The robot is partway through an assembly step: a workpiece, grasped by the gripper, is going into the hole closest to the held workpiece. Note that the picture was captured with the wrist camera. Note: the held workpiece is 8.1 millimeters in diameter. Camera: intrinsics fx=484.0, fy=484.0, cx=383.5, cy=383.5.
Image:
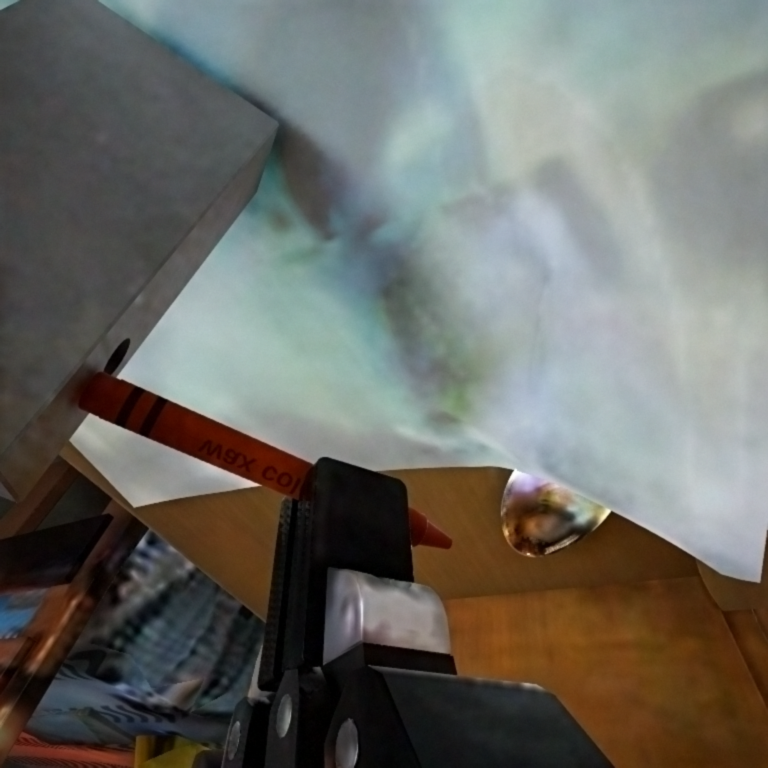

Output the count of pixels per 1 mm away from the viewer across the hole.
1.2

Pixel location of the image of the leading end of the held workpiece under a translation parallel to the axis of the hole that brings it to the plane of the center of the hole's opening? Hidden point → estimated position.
(86, 387)

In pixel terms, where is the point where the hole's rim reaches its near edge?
(111, 355)

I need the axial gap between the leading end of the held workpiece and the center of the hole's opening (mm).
0

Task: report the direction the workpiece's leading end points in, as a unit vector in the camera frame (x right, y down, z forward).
[-0.85, -0.44, -0.29]

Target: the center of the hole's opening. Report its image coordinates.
(116, 358)

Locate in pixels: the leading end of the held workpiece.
(88, 389)

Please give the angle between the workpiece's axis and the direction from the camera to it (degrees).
79

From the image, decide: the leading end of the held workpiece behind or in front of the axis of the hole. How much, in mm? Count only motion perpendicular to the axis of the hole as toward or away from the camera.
7 mm in front

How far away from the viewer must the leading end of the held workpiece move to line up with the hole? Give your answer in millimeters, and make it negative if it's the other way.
7

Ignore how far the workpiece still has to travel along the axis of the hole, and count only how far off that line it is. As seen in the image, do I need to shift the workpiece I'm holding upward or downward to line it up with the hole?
upward

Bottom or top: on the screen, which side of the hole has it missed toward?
bottom

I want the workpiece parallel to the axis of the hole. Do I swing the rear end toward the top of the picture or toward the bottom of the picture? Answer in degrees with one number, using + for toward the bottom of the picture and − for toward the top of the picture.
2

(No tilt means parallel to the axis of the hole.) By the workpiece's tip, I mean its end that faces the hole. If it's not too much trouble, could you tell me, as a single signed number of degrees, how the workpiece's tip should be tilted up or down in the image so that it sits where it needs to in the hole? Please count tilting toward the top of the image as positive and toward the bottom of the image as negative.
+2°

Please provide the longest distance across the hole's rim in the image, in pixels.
49

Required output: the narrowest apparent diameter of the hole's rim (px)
12

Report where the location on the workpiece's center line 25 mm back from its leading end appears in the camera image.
(217, 444)

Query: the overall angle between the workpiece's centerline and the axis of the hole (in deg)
3
